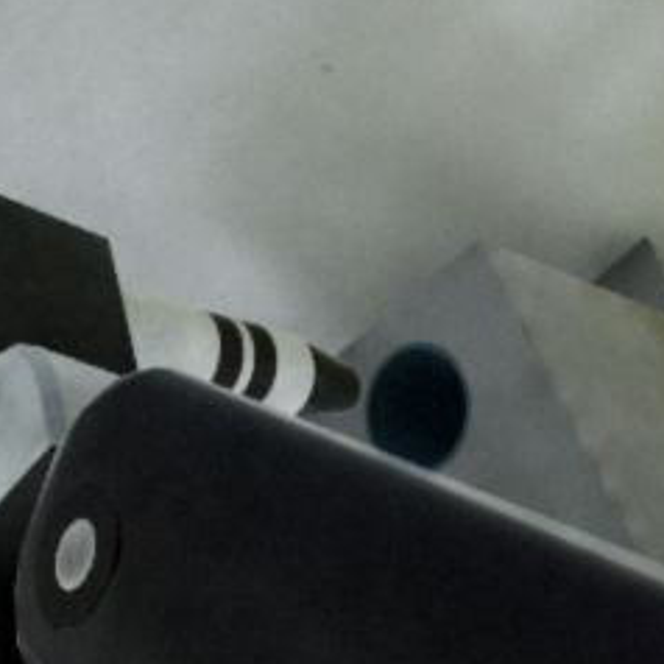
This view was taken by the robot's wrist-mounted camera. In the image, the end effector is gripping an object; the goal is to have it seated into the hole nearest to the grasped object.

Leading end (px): (347, 390)
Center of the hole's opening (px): (415, 408)
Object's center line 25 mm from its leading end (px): (151, 343)
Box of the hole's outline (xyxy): [369, 348, 465, 471]
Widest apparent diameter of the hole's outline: 124 px
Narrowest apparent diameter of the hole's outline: 96 px
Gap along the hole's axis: 14.0 mm
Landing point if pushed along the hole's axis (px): (440, 417)
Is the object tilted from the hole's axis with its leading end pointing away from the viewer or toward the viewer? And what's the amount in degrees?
0°
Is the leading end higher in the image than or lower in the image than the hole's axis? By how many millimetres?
Lower, 0.1 mm
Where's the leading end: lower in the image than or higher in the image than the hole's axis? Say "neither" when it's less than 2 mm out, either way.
neither
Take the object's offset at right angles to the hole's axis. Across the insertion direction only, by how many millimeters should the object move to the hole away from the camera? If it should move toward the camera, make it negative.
+3.4 mm
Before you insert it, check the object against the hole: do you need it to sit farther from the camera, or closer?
Farther
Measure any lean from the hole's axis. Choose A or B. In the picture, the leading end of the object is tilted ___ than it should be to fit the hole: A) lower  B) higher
B
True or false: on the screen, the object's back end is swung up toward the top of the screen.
False
